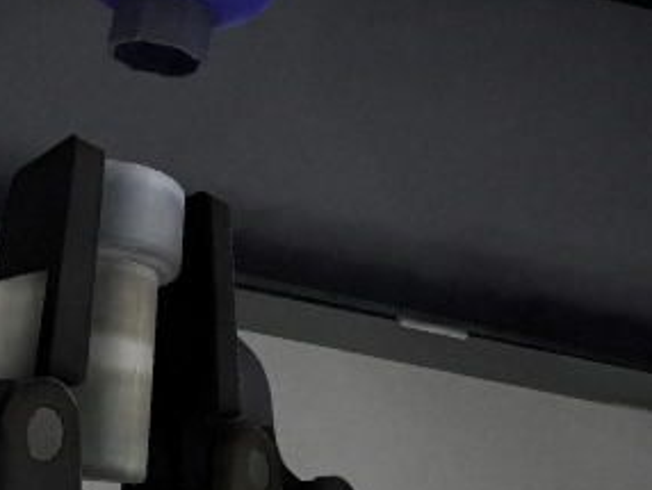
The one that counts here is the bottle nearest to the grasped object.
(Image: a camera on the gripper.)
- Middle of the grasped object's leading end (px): (114, 191)
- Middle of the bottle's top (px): (155, 59)
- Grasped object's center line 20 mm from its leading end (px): (102, 297)
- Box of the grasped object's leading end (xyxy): [43, 159, 184, 219]
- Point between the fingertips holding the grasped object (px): (121, 186)
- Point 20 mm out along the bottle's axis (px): (137, 148)
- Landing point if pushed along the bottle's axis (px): (141, 60)
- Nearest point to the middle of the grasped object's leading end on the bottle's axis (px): (129, 193)
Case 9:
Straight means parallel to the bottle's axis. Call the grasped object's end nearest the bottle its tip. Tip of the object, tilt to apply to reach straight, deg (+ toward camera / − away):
16°
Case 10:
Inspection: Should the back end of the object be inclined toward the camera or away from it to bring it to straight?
The back end should be inclined 16° away from the camera.
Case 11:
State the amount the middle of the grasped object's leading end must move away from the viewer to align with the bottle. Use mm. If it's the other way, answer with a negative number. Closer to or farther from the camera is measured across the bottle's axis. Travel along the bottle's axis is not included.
-2
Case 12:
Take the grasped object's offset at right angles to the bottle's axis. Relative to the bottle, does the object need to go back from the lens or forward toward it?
Forward toward the lens, 2 mm.
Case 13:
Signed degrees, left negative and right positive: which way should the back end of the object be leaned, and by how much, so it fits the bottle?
-5°
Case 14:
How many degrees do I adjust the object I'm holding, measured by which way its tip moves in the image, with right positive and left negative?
5°
